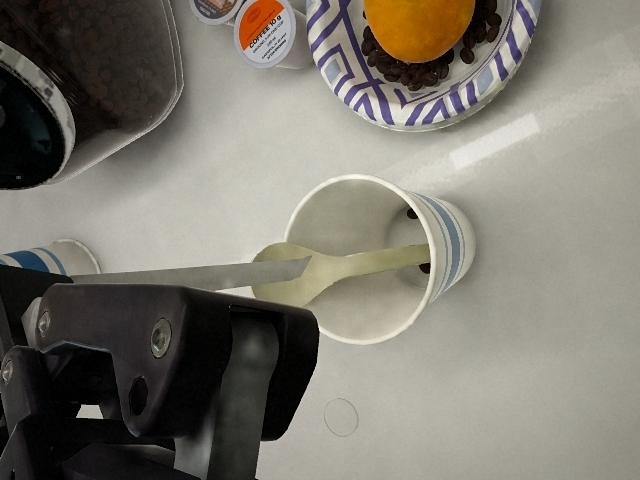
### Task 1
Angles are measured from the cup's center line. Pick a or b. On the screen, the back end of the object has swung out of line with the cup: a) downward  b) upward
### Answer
b

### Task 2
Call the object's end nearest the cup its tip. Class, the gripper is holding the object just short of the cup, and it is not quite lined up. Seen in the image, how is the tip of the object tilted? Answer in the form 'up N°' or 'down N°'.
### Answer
down 3°

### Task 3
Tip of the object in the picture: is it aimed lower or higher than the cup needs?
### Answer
lower

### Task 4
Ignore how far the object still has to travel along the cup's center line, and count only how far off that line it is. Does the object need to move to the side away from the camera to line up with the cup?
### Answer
No

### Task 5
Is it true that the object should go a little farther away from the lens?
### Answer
No

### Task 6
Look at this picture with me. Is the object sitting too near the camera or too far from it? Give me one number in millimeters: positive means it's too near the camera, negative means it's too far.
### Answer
-7.9 mm

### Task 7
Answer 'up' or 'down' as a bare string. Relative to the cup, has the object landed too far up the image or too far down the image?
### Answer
up

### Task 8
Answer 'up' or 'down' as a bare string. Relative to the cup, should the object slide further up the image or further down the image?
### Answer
down
